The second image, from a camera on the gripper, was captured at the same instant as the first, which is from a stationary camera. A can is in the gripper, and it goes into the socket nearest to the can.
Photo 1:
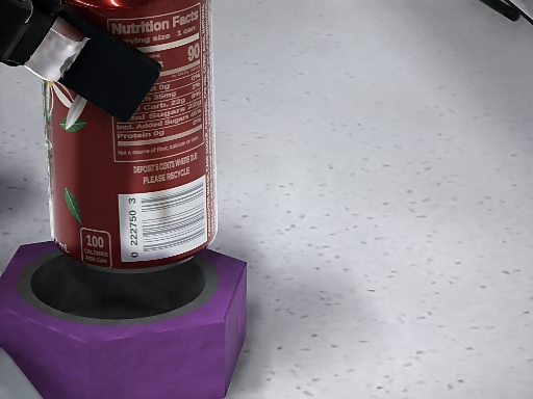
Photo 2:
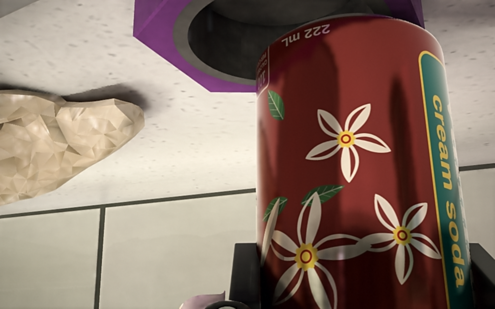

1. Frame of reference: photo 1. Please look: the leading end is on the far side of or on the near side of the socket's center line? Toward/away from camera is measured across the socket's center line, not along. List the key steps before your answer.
Photo 1: leading end at x=135, y=245, socket at x=118, y=280
Photo 2: leading end at x=346, y=54, socket at x=281, y=39
Let g be the gap along the axis, d the offset away from photo 1's camera, and s the offset to the right in photo 1
s ≈ 5.9 mm
In photo 1 it looks 12.2 mm out along the axis: 0.9 g + 0.43 d = 12.2
In photo 2 it looks 20.1 mm across the axis (right is positive): 1.0 d + 0.08 s = 20.1
Solving: g = 4.2 mm, d = 19.6 mm
Answer: Far side
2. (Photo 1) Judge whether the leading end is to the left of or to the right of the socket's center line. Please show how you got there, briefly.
Leading end at x=135, y=245, socket at x=118, y=280
Gap along the axis ≈ 4.2 mm
Pushed straight in, it lands at x=135, y=256
Its miss has a component of 17.3 px right
Scale that way ≈ 2.93 px/mm
Offset = 17.3 / 2.93 = 5.9 mm
Answer: Right
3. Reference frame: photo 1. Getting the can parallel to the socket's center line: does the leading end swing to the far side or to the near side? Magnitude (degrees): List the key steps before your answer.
If it were straight, the can would be seen about 66° from end-on
It's seen about 65° from end-on
Its back end leans 66 - 65 = 1° to the near side, so its leading end points to the far side
Answer: 1° to the near side
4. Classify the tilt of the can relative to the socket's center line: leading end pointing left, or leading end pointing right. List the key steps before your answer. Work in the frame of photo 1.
Leading end at x=135, y=245
50 mm back along its center line: x=128, y=110
If it were straight, that would be at x=133, y=109
The difference has a component of 4.8 px left
At about 2.99 px/mm, that's 4.8 / 2.99 = 1.6 mm
Its back end leans asin(1.6 / 50) = 2° that way, so its leading end points right
Answer: Right
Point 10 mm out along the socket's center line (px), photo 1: x=118, y=253
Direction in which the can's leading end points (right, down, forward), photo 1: [0.02, 0.91, 0.41]
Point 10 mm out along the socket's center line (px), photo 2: x=282, y=68
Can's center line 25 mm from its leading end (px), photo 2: x=350, y=126
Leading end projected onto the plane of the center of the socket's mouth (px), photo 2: x=345, y=42
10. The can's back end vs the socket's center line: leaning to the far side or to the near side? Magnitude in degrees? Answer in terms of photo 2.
2° to the near side
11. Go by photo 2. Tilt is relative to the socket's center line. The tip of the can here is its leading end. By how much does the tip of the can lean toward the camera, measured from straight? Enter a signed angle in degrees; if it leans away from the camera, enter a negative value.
-2°
